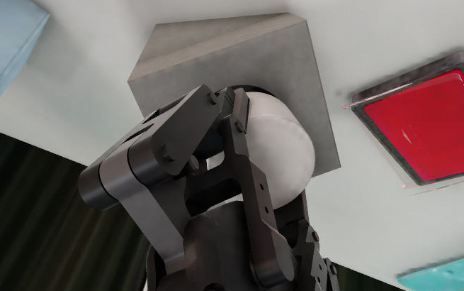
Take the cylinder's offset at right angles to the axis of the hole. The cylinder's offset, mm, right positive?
4 mm
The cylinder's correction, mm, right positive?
-4 mm
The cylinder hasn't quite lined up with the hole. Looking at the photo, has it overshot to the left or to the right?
It has overshot to the right.
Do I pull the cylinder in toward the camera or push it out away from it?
Pull it in toward the camera, 2 mm.
